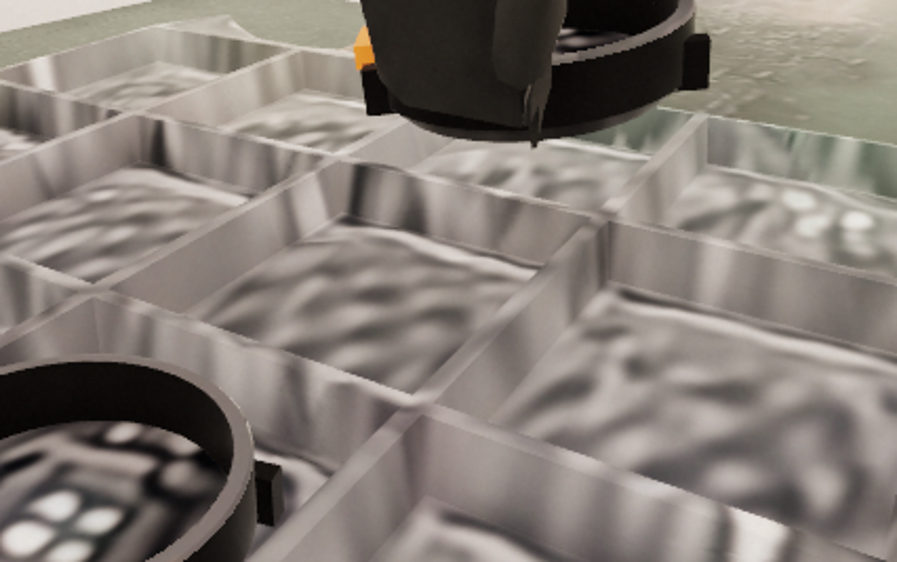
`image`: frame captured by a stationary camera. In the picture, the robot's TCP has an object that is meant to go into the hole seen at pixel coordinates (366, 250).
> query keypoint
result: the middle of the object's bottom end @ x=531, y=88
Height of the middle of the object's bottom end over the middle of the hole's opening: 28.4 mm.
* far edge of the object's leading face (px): x=522, y=43
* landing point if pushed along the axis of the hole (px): x=518, y=253
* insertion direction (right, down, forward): [0.01, 0.89, 0.46]
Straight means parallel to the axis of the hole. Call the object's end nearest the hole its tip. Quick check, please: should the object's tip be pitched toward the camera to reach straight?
Yes
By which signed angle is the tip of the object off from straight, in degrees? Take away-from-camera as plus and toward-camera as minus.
+4°
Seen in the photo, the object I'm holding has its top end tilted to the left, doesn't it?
Yes
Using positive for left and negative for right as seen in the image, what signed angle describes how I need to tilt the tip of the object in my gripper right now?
7°
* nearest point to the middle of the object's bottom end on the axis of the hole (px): x=366, y=86
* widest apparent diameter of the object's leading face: 292 px
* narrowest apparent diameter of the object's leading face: 103 px
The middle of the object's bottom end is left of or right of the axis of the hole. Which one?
right
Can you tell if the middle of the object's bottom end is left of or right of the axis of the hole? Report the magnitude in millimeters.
right, 25.5 mm
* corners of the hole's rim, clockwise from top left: x=106, y=289, x=338, y=160, x=592, y=217, x=413, y=396
